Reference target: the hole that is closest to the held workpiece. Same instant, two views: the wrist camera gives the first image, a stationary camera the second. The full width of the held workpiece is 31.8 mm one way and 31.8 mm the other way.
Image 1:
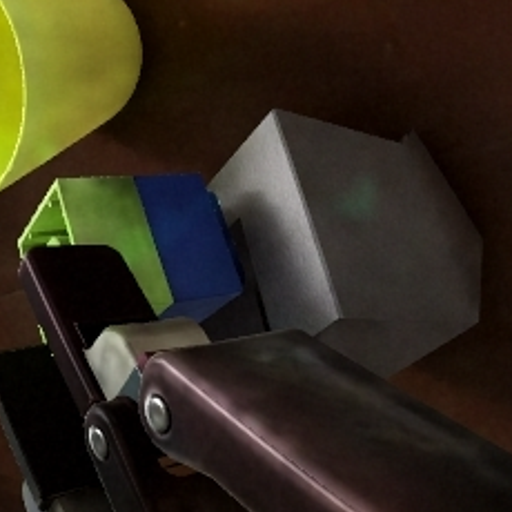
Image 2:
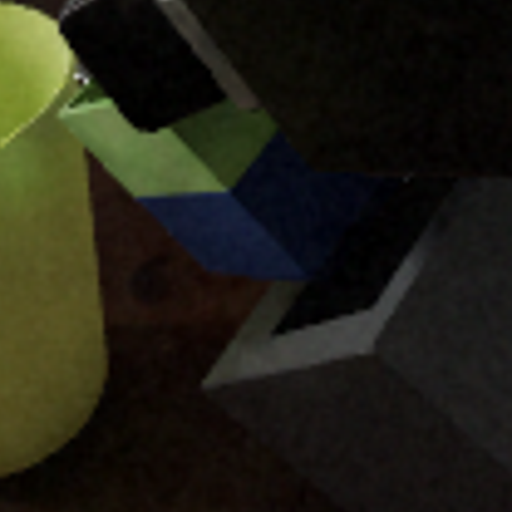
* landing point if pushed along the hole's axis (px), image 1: [220, 257]
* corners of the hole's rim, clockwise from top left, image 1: [239, 216], [271, 334], [202, 385], [180, 278]
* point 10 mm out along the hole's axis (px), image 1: [187, 301]
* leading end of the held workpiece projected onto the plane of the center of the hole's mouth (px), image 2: [347, 240]
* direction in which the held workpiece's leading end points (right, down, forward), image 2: [0.55, 0.66, 0.51]
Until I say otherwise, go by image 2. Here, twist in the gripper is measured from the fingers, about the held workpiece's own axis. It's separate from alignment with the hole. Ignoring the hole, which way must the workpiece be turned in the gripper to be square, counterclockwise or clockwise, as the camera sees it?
It must be turned counterclockwise in the gripper.
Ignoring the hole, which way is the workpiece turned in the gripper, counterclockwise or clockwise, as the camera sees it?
It's turned clockwise in the gripper.
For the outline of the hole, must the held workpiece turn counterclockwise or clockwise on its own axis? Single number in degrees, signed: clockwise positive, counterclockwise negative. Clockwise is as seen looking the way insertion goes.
-5
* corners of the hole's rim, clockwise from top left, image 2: [366, 196], [478, 148], [372, 308], [267, 338]
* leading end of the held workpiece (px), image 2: [327, 221]
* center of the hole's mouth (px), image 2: [369, 246]
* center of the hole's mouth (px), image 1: [220, 303]
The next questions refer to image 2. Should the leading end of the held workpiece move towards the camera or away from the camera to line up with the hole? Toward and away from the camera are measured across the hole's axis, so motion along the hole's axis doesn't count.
towards
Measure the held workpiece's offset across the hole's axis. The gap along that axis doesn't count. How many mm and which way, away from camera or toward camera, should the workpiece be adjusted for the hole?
12.0 mm toward the camera.
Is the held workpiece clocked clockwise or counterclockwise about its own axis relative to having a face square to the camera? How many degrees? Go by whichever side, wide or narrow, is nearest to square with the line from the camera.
counterclockwise, 25 degrees
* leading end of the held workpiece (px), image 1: [205, 256]
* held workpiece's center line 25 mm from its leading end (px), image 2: [232, 116]
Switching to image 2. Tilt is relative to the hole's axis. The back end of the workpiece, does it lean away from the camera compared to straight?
No
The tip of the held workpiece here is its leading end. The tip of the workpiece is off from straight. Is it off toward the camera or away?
away
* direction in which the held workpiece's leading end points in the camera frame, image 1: [0.78, -0.07, 0.62]
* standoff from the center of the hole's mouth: 4.7 mm
